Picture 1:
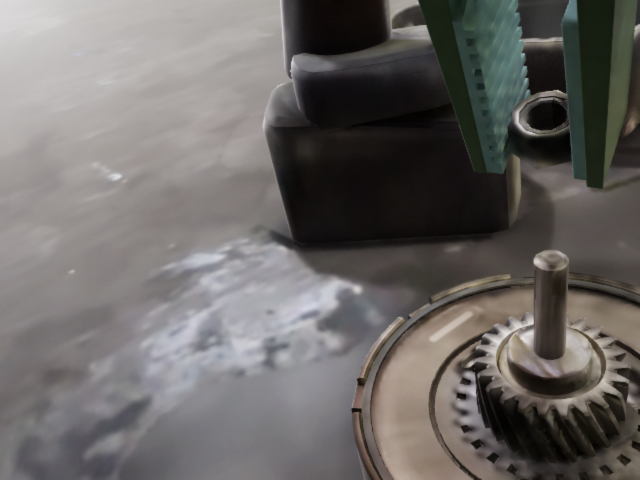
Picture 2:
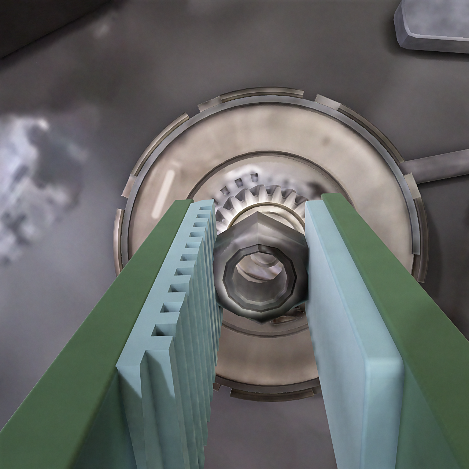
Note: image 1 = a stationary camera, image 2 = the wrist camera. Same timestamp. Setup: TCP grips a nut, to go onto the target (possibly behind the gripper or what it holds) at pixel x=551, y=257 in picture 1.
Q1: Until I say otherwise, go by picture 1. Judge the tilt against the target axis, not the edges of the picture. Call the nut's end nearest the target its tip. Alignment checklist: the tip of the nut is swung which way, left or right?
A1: right

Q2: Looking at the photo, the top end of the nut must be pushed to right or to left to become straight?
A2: right

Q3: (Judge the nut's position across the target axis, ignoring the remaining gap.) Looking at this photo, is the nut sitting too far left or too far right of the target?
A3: It's sitting too far left.

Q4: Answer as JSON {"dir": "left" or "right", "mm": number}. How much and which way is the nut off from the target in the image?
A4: {"dir": "left", "mm": 1}

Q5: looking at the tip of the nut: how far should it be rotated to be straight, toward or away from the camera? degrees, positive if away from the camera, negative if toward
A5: -18°

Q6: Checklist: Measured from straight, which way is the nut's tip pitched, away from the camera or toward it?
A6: The tip is pitched 18° away from the camera.

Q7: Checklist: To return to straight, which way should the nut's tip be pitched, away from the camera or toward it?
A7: The tip should be pitched 18° toward the camera.
